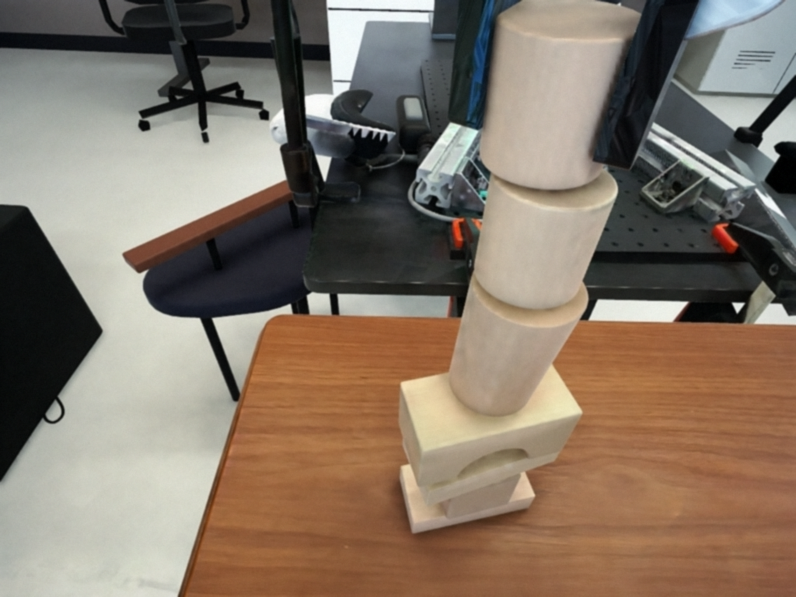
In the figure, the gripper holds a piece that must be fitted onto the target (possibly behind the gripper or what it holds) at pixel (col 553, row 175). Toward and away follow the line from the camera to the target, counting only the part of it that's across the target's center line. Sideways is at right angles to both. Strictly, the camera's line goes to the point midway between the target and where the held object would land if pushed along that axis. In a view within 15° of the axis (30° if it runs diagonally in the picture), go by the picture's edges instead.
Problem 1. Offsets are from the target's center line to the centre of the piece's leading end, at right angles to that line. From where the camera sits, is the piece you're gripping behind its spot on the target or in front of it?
Behind
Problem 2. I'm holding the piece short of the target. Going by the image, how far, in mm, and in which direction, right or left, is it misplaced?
4.2 mm, left
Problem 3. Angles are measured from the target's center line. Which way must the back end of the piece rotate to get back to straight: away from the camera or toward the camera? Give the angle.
Away from the camera, 3°
